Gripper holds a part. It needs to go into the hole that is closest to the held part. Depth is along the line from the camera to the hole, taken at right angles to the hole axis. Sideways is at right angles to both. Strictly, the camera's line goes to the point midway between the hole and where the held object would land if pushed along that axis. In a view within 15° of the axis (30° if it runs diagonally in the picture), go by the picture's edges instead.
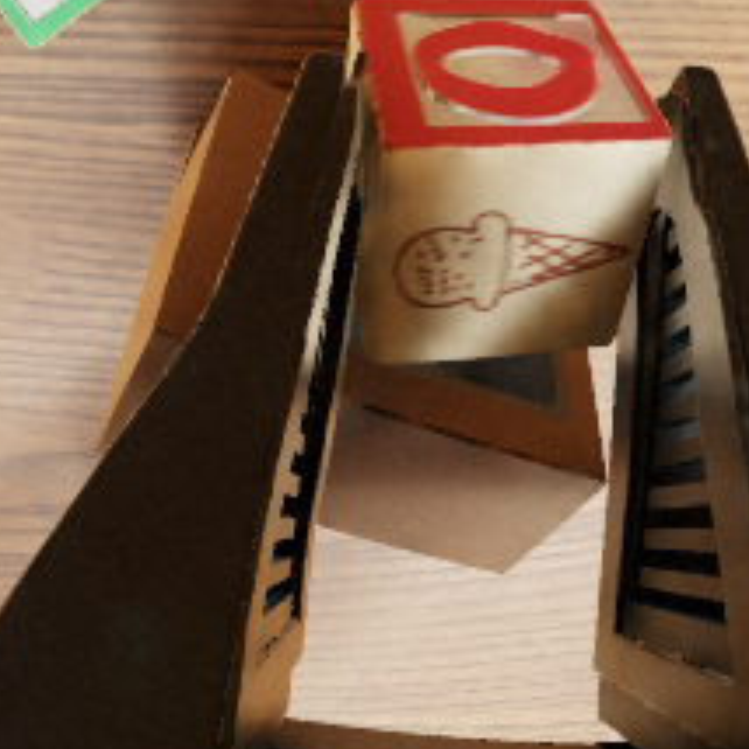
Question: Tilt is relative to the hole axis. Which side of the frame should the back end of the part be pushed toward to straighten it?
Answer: Right

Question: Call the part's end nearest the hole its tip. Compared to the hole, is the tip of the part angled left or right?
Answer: Right.

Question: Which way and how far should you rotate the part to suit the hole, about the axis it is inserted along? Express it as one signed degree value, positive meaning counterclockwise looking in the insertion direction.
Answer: -10.3°

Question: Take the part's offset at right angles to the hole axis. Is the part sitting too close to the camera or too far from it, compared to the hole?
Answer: Too close

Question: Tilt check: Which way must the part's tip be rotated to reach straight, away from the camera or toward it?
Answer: The tip must be rotated 10.1° toward the camera.

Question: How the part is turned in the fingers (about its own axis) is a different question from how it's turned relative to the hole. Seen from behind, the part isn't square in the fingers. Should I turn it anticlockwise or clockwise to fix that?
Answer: clockwise
